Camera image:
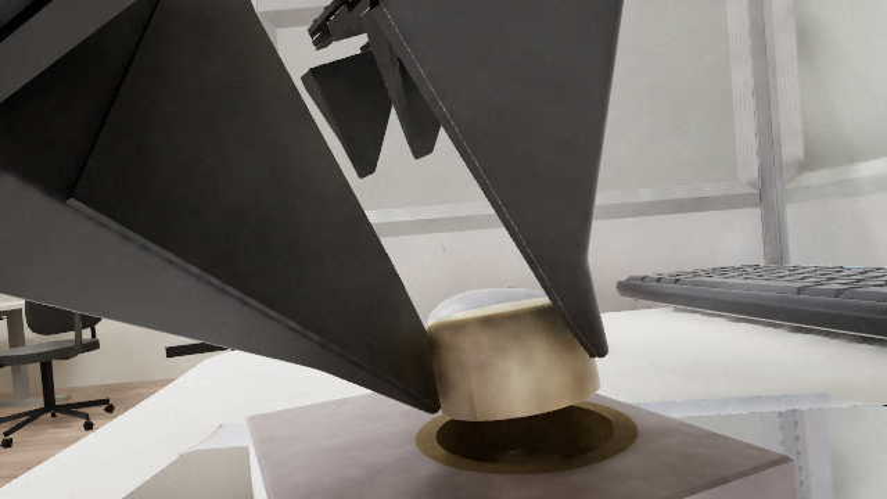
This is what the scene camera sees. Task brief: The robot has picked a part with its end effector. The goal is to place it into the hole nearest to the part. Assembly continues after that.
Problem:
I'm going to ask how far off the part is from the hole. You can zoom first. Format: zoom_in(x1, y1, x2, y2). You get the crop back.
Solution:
zoom_in(320, 189, 630, 499)
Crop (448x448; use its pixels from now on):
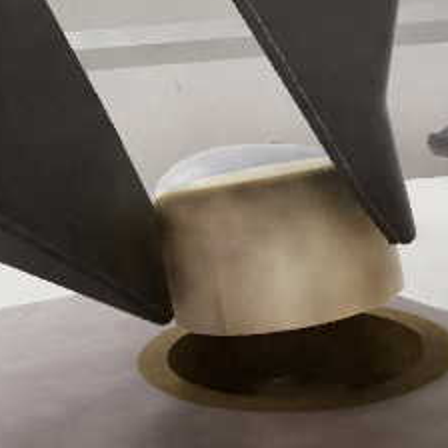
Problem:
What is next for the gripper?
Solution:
Tilt the part's back end 6° right and 3° to the near side, pivoting on its lower end. Then slide it straight in.
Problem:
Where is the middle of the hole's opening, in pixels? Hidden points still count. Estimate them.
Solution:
(293, 346)
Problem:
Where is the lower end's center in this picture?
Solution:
(288, 300)
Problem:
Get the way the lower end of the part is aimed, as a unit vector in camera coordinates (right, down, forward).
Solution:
[0.18, 0.98, -0.06]
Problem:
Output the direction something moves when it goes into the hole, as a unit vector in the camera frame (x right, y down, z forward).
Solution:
[0.09, 1.00, 0.01]
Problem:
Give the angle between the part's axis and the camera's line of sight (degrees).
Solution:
78°
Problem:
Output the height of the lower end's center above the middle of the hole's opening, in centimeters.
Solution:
0.6 cm
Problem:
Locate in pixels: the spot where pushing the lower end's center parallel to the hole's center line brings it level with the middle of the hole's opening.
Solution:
(292, 348)
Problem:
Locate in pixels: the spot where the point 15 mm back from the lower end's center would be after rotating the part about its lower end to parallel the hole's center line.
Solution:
(278, 185)
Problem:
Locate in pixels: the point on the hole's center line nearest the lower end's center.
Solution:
(289, 299)
